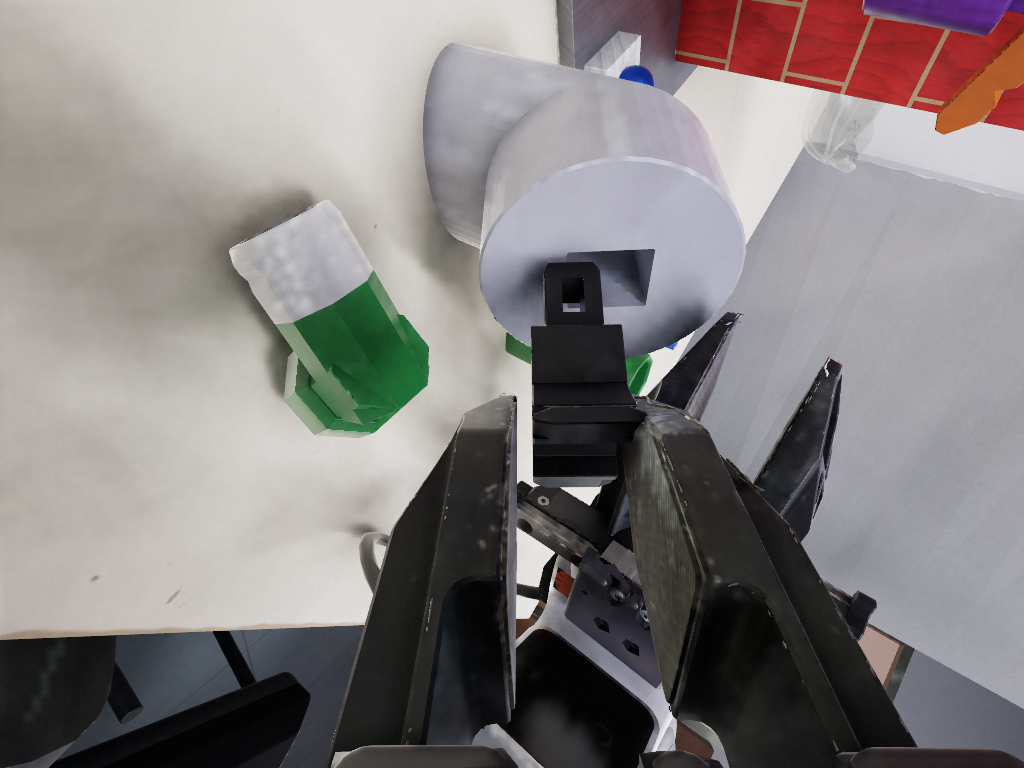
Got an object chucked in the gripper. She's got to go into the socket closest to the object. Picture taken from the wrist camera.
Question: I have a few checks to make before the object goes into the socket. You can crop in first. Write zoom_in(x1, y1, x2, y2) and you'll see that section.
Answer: zoom_in(380, 150, 760, 530)
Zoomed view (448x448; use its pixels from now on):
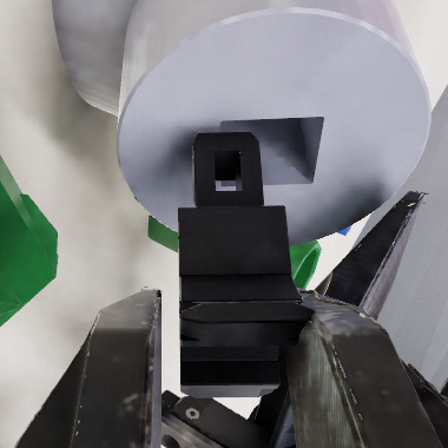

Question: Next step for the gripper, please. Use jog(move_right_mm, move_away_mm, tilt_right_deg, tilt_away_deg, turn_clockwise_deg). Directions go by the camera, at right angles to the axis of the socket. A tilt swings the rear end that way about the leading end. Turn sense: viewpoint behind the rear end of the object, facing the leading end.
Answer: jog(8.4, 5.4, 1, -13, -2)

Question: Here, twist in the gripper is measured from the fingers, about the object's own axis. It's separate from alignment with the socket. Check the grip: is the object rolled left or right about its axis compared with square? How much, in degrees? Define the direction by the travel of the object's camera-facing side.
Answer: left, 1 degree

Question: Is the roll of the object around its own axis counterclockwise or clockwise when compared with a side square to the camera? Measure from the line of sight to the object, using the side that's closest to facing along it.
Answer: clockwise

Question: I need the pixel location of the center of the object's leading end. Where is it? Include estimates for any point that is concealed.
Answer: (223, 144)

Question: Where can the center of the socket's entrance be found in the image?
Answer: (268, 153)

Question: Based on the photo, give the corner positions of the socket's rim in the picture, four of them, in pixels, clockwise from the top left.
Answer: (220, 120), (324, 116), (312, 183), (219, 186)

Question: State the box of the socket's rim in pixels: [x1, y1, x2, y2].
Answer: [219, 116, 324, 186]

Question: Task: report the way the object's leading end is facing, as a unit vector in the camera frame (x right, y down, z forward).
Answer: [0.00, -0.92, 0.40]

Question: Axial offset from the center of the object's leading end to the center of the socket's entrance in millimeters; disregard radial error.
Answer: 2 mm

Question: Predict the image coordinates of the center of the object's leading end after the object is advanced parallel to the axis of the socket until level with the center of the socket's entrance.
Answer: (223, 138)

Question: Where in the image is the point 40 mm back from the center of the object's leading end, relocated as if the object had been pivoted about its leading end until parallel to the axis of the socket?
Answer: (234, 319)
